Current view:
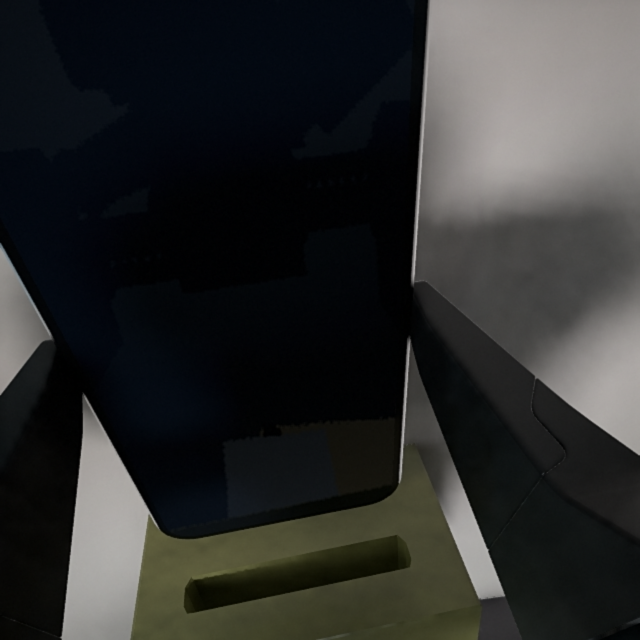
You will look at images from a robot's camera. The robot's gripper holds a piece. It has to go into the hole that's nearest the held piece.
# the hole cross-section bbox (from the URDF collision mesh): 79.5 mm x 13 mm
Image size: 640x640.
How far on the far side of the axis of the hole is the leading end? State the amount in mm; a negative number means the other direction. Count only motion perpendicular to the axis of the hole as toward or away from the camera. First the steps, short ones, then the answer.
Leading end at (284, 513), hole at (298, 572)
Gap along the axis ≈ 33.8 mm
Pushed straight in, it lands at (298, 573)
Its miss has a component of 1.0 px nearer to the camera
Scale that way ≈ 2.7 px/mm
Offset = 1.0 / 2.7 = 0.4 mm
Answer: -0.4
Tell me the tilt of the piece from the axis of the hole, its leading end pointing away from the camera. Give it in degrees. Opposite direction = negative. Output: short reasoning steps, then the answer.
If it were straight, the piece would be seen about 37° from end-on
It's seen about 29° from end-on
Its tail end leans 37 - 29 = 8° nearer to the camera, so its leading end points further from the camera
Answer: 8
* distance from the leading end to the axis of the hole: 0.4 mm
